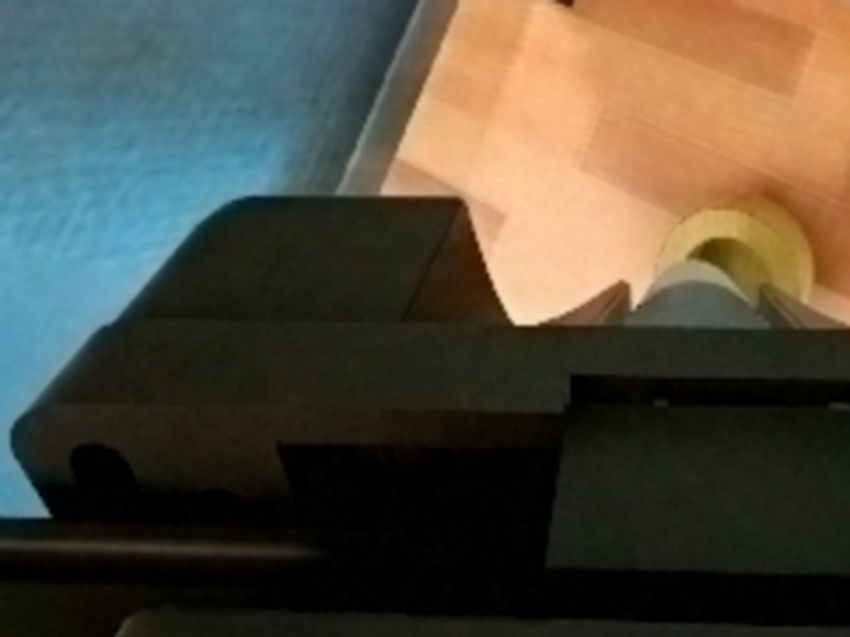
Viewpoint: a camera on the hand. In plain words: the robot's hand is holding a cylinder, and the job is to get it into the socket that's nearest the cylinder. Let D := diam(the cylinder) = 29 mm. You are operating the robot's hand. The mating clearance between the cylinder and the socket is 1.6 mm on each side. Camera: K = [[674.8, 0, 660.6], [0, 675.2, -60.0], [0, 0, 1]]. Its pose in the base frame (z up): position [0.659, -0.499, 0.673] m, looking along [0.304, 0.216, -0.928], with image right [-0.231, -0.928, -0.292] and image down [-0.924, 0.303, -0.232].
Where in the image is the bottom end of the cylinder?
(692, 315)
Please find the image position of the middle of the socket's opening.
(725, 289)
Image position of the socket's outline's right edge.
(774, 293)
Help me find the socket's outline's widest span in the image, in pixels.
109 px
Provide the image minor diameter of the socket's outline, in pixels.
94 px
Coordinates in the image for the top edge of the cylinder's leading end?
(692, 260)
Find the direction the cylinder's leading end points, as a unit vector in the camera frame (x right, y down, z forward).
[0.04, 0.39, 0.92]
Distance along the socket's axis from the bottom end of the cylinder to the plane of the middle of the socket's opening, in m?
Unclear from this far: probably 0.0200 to 0.0460 m. A closer look would help.
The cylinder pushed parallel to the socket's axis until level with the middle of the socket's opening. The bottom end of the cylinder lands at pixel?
(715, 289)
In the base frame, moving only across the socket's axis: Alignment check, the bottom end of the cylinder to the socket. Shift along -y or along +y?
-y
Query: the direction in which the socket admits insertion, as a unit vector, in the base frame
[0.00, 0.00, -1.00]
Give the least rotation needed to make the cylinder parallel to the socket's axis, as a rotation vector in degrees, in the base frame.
[-17, -5, 0]
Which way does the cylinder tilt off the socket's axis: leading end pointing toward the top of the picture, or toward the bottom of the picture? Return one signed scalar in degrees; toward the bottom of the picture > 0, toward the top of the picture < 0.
9.2
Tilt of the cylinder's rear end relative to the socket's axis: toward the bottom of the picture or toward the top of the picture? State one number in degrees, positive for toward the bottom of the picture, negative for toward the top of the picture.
-9.2
